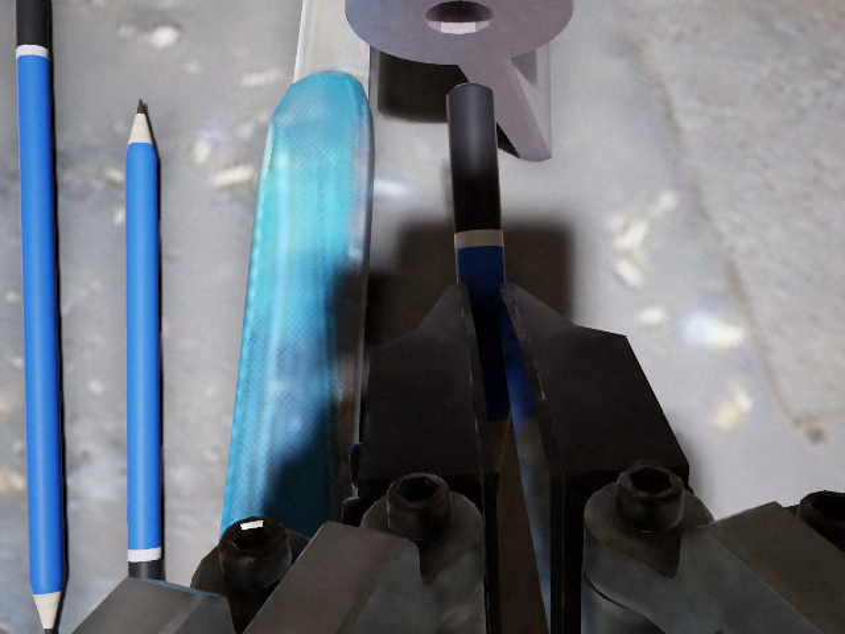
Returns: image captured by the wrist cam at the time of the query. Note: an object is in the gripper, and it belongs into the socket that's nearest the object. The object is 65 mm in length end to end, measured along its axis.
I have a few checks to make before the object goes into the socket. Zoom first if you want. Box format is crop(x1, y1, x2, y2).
crop(220, 0, 590, 370)
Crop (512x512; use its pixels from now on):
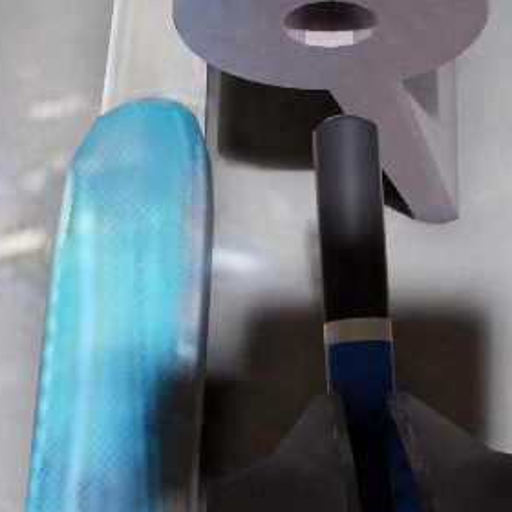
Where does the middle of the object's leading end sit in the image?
[344, 118]
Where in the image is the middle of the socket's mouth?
[330, 24]
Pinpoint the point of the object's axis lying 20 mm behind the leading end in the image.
[355, 292]
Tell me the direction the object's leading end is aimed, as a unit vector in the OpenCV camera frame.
[-0.06, -1.00, 0.05]
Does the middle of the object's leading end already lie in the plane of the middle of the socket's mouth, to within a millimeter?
no
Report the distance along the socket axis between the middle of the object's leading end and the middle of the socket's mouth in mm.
10.5 mm
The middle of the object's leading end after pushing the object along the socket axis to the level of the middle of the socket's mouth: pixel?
[344, 30]
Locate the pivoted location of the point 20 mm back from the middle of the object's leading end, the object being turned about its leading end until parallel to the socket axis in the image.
[345, 289]
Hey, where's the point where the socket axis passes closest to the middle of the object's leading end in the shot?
[330, 112]
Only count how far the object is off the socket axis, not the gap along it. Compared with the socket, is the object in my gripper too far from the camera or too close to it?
It's too far from the camera.
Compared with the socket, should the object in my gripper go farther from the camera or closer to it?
It should go closer to the camera.
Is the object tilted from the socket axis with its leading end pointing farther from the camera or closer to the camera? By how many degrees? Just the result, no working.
4 degrees closer
